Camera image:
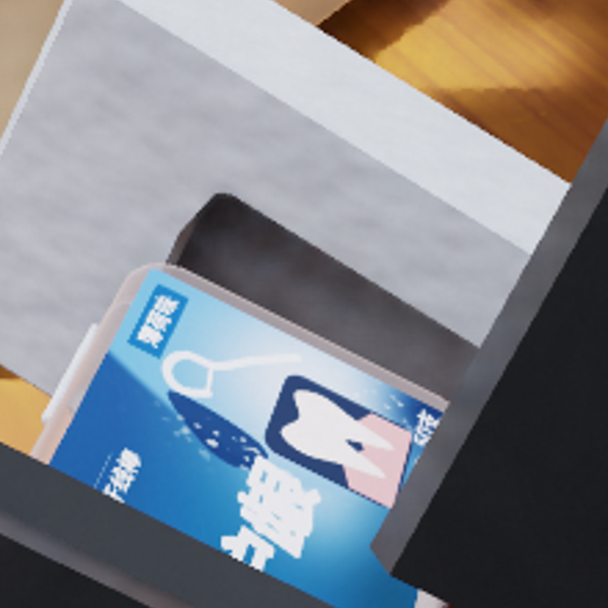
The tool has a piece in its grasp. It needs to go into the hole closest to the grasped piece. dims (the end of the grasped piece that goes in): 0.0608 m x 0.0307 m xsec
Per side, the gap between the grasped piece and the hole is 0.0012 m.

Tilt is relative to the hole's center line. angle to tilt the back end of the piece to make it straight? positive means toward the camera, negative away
+15°

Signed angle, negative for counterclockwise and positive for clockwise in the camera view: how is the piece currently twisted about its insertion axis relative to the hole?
-3°

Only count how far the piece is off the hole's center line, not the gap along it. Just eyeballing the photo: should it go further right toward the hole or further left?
It should go further right.

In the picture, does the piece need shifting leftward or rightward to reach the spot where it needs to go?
It needs shifting rightward.
